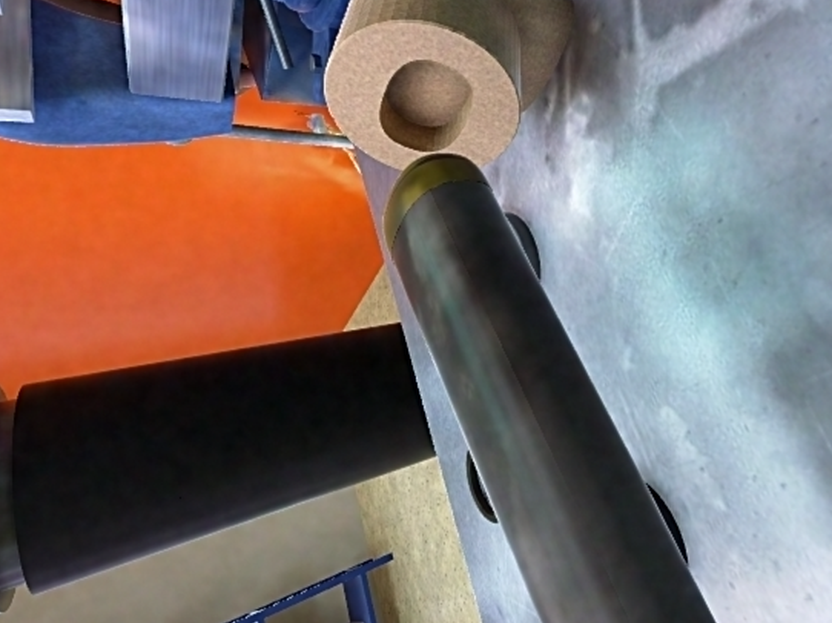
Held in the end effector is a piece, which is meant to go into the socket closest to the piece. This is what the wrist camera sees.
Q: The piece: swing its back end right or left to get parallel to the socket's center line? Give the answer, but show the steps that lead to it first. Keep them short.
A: Leading end at [427, 194]
50 mm back along its center line: [513, 381]
If it were straight, that would be at [399, 402]
The difference has a component of 111.2 px right
At about 5.56 px/mm, that's 111.2 / 5.56 = 20.0 mm
Its back end leans asin(20.0 / 50) = 24° that way, so its leading end points left
=> Left

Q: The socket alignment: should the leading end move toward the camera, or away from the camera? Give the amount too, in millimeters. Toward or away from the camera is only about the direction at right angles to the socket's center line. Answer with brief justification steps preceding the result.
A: Leading end at [427, 194], socket at [426, 109]
Gap along the axis ≈ 35.9 mm
Pushed straight in, it lands at [440, 98]
Its miss has a component of 14.2 px toward the camera
Scale that way ≈ 2.89 px/mm
Offset = 14.2 / 2.89 = 4.9 mm
=> Away, 4.9 mm
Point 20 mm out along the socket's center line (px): [418, 159]
